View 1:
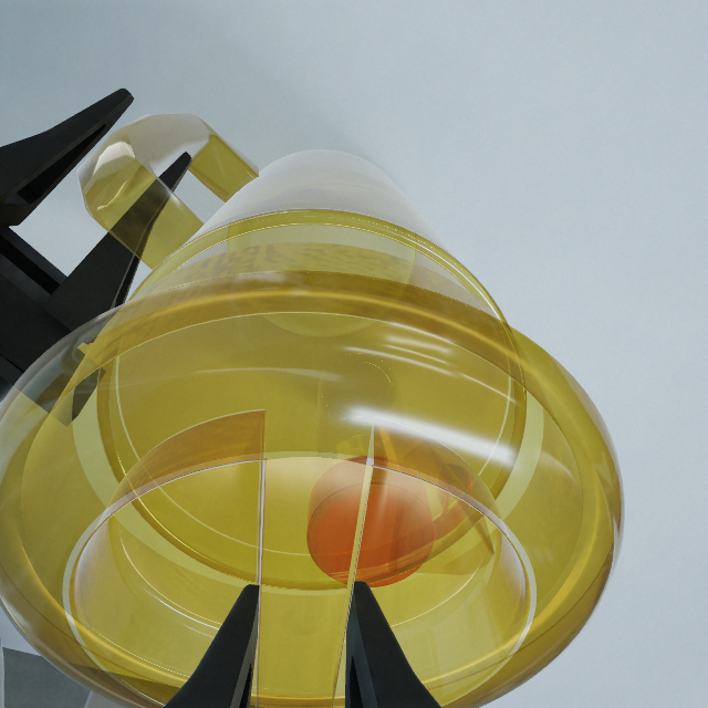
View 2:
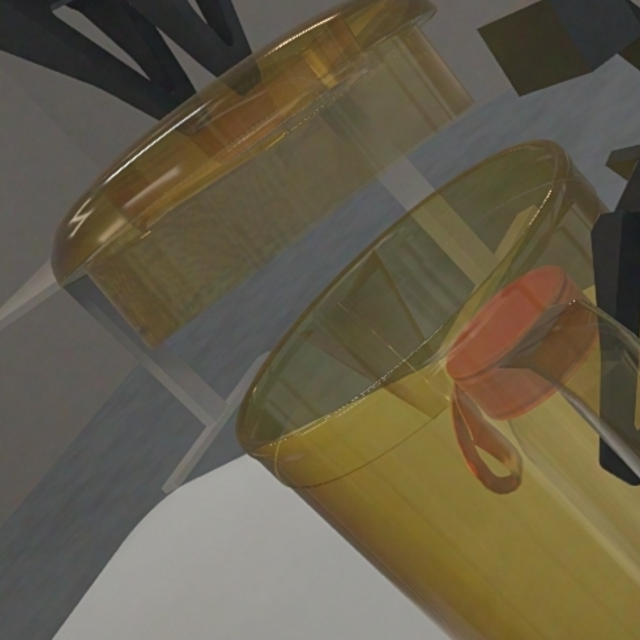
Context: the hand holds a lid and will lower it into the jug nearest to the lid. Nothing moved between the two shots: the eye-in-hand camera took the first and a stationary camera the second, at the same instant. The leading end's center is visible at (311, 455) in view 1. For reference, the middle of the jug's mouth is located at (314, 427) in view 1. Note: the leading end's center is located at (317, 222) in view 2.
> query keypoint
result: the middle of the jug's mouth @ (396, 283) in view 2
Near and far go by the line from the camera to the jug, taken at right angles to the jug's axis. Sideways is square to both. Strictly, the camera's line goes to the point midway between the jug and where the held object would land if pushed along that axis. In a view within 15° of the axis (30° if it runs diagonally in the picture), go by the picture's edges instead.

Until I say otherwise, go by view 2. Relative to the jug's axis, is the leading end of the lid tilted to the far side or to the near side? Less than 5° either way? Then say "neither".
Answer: near side
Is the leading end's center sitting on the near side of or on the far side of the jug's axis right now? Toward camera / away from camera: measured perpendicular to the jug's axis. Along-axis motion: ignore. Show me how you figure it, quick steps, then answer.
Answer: View 2: leading end at (317, 222), jug at (396, 283)
View 1: leading end at (311, 455), jug at (314, 427)
Let g be the gap along the axis, d the offset away from view 2's camera, and s the offset to the right in view 2
s ≈ -5.4 mm
In view 2 it looks 33.0 mm out along the axis: 0.97 g + 0.25 d = 33.0
In view 1 it looks 8.0 mm out along the axis: 0.5 g + 0.76 d + 0.42 s = 8.0
Solving: g = 36.8 mm, d = -10.7 mm
Answer: near side
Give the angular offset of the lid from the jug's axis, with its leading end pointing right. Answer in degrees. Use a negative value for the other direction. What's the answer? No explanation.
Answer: -5
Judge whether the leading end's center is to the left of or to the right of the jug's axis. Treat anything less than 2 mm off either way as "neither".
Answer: left
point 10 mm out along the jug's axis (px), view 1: (313, 442)
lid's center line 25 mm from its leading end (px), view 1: (308, 523)
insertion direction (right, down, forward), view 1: [-0.03, -0.40, 0.92]
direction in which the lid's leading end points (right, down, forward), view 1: [-0.02, -0.56, 0.83]
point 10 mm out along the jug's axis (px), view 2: (377, 262)
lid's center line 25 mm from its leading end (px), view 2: (270, 162)
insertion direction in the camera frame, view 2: [0.63, 0.73, 0.27]
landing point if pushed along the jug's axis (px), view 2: (390, 299)
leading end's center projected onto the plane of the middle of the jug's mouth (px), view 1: (314, 396)
